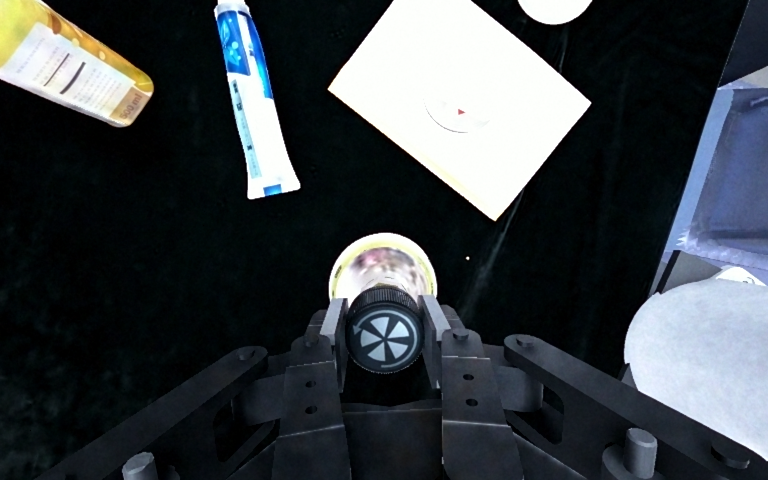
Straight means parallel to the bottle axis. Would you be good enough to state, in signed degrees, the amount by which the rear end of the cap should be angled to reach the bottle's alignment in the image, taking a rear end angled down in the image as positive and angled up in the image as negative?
-14°

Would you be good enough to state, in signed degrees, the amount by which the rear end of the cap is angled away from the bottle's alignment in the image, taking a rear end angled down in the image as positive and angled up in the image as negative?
+14°

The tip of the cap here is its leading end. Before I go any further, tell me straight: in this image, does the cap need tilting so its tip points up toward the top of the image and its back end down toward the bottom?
No

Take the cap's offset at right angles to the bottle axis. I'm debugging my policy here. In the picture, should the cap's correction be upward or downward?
Upward
